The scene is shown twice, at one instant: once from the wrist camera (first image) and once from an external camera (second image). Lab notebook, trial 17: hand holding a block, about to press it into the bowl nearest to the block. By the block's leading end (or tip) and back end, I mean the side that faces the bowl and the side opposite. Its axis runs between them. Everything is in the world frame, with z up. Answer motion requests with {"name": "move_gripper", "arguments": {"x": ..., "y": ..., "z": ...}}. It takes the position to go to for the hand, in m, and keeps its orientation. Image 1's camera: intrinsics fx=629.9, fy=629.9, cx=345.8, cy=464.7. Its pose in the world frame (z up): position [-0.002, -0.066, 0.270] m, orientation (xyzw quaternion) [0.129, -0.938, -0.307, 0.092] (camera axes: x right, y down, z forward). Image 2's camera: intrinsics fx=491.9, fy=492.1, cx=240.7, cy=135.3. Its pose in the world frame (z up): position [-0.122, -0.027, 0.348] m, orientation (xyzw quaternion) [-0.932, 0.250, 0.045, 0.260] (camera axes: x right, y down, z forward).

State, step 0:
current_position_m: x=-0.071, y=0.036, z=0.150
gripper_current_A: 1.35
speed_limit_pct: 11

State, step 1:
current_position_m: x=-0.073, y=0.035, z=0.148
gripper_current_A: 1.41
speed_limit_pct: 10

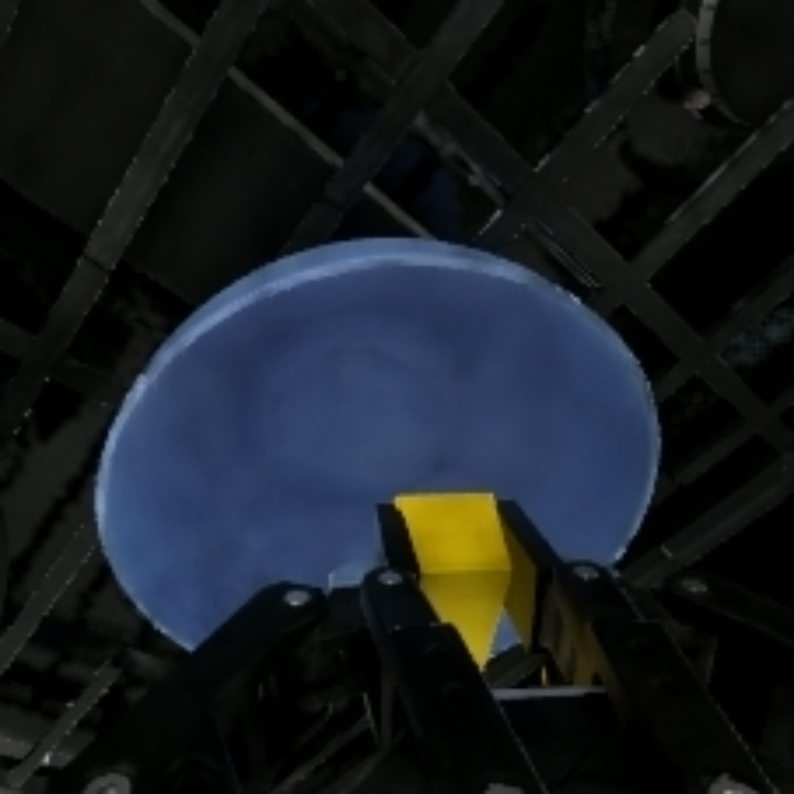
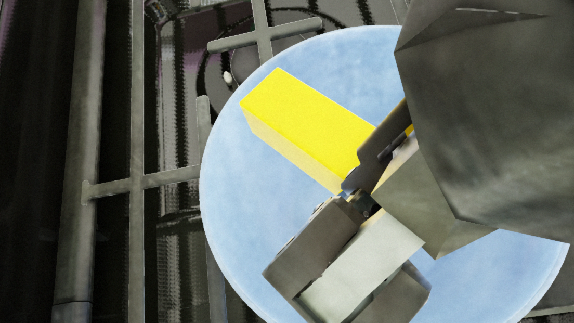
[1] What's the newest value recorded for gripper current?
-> 1.41 A

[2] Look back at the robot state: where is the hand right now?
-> x=-0.073, y=0.035, z=0.148

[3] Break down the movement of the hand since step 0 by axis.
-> x=-0.002, y=-0.001, z=-0.002
